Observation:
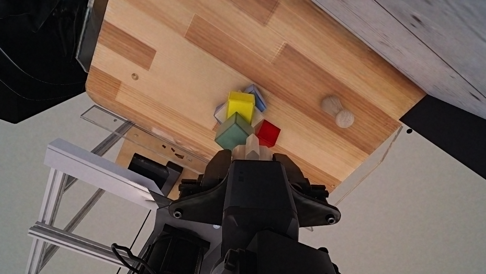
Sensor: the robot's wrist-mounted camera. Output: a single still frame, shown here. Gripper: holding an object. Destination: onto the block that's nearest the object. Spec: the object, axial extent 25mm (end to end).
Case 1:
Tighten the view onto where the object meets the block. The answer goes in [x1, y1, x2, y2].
[180, 90, 300, 210]
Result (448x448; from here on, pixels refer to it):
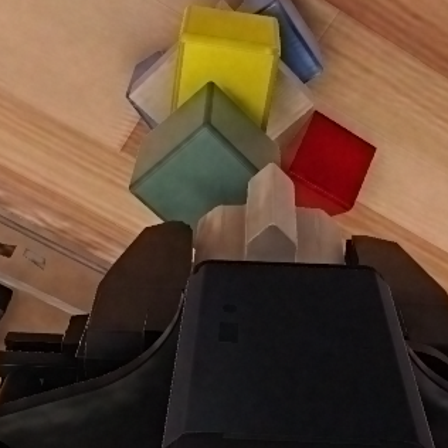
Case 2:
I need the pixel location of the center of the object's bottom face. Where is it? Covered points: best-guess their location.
(268, 224)
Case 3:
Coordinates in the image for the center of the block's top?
(205, 194)
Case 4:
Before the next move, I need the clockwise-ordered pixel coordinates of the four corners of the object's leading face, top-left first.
(195, 221), (272, 160), (342, 226), (265, 282)
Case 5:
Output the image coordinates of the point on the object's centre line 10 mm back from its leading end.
(268, 248)
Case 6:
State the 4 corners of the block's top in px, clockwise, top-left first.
(125, 191), (206, 122), (285, 198), (204, 261)
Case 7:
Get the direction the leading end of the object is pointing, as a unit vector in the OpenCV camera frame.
[0.03, -0.51, 0.86]
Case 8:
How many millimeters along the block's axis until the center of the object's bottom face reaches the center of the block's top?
19 mm
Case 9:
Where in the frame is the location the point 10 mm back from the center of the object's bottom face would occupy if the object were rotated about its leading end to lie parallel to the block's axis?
(269, 247)
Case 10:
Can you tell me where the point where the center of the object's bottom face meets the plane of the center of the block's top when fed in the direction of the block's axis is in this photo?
(267, 184)
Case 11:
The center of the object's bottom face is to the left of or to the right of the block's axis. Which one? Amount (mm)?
Right, 16 mm
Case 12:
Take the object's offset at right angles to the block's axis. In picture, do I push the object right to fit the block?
No
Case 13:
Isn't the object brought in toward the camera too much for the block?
Yes
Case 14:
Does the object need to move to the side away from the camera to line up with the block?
Yes
